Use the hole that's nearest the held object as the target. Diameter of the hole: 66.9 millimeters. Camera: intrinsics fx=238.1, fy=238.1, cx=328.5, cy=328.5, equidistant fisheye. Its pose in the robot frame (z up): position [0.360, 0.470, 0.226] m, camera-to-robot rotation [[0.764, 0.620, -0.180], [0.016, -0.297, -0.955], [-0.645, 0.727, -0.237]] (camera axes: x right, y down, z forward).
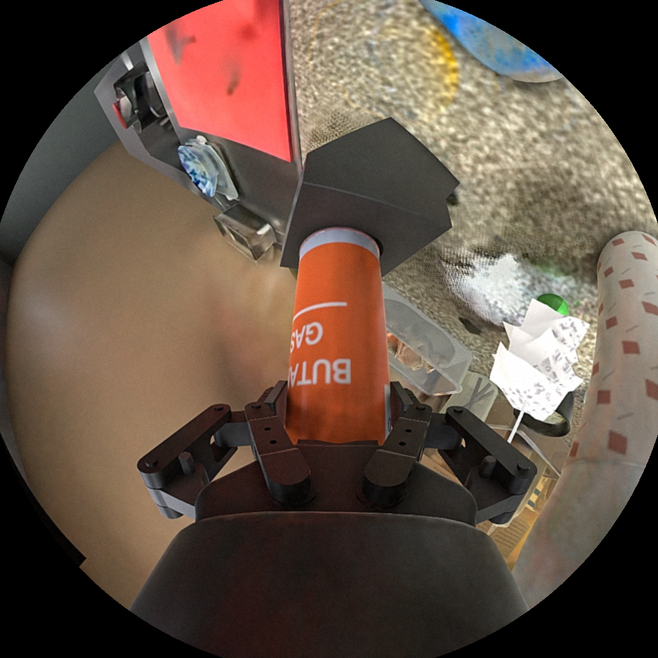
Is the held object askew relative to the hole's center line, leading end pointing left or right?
Left

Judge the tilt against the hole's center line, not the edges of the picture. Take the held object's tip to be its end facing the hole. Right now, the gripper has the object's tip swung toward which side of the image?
Left

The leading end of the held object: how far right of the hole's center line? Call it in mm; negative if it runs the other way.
-4

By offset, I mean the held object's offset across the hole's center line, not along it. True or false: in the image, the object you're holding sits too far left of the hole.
True

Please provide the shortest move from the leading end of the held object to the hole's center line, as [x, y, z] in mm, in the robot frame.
[3.0, -4.8, -3.1]

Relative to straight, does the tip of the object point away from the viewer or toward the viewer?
away

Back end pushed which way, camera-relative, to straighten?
Away from the camera.

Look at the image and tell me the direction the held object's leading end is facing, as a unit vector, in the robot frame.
[-0.62, -0.12, -0.77]

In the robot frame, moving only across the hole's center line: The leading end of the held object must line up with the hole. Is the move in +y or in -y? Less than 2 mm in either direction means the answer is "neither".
-y

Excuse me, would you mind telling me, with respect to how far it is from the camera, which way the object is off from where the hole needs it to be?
Too near the camera

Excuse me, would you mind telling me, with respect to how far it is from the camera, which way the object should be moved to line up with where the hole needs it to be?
Farther from the camera
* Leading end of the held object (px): (339, 255)
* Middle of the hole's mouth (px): (344, 250)
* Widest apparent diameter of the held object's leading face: 79 px
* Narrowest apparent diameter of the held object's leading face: 53 px
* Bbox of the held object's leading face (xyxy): [299, 225, 378, 278]
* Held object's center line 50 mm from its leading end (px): (339, 308)
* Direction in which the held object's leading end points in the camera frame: [0.02, -0.91, 0.41]
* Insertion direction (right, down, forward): [0.04, -0.98, 0.18]
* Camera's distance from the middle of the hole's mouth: 20.7 cm
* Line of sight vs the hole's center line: 61°
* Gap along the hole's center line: 8 mm
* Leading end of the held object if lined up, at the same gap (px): (344, 258)
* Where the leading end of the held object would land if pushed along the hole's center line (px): (339, 247)
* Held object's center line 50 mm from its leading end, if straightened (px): (337, 314)
